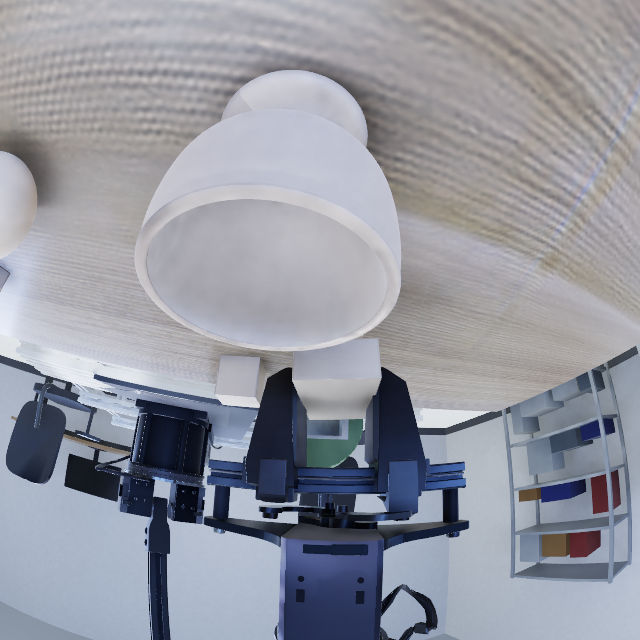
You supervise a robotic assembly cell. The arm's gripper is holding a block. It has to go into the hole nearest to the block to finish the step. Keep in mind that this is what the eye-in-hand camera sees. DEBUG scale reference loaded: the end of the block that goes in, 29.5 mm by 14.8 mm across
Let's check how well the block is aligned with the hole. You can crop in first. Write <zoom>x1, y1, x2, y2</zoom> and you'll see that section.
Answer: <zoom>230, 320, 410, 500</zoom>
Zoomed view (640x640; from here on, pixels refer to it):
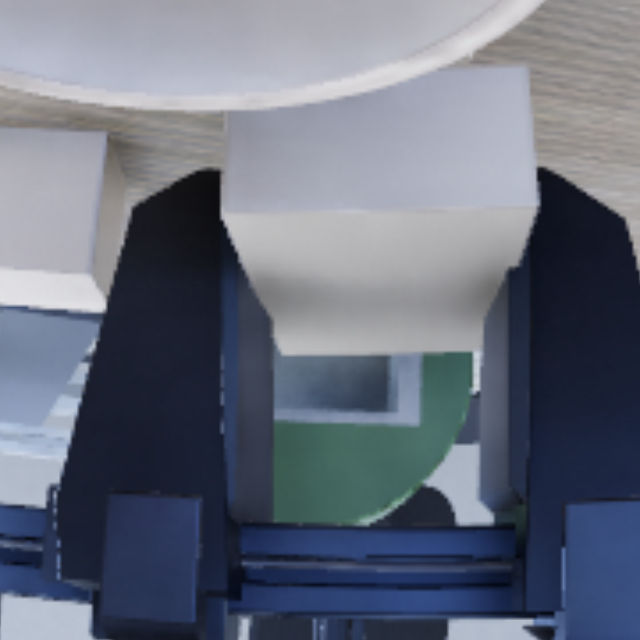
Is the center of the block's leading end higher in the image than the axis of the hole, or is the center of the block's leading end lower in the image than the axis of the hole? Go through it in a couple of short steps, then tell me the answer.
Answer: Leading end at [385, 303], hole at [304, 361]
Gap along the axis ≈ 29.1 mm
Pushed straight in, it lands at [371, 348]
Its miss has a component of 12.9 px up in the image
Scale that way ≈ 5.85 px/mm
Offset = 12.9 / 5.85 = 2.2 mm
So: Higher
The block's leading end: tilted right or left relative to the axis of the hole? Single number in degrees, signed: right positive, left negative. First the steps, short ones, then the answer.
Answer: Leading end at [385, 303]
50 mm back along its center line: [377, 176]
If it were straight, that would be at [422, 177]
The difference has a component of 44.3 px left
At about 9.81 px/mm, that's 44.3 / 9.81 = 4.5 mm
Its back end leans asin(4.5 / 50) = 5° that way, so its leading end points right
So: 5
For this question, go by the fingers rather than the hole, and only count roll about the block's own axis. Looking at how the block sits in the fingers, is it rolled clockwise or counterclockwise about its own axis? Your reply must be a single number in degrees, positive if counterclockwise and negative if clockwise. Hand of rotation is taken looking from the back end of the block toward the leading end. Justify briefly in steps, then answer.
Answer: Across its leading end, its midline runs from [281, 305] to [489, 300]
Square in the fingers, that would run from [281, 302] to [489, 303]
So it's rolled about 1° counterclockwise
So: 1
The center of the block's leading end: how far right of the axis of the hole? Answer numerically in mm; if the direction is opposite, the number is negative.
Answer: 11.2
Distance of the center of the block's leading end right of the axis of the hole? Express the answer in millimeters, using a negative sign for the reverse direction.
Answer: 11.2
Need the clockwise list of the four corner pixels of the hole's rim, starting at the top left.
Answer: [213, 308], [399, 316], [397, 412], [206, 404]
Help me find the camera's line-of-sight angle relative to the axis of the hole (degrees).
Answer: 12 deg
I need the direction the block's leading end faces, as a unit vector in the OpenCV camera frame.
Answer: [0.07, 0.50, 0.86]
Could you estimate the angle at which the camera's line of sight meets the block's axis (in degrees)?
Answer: 15 deg
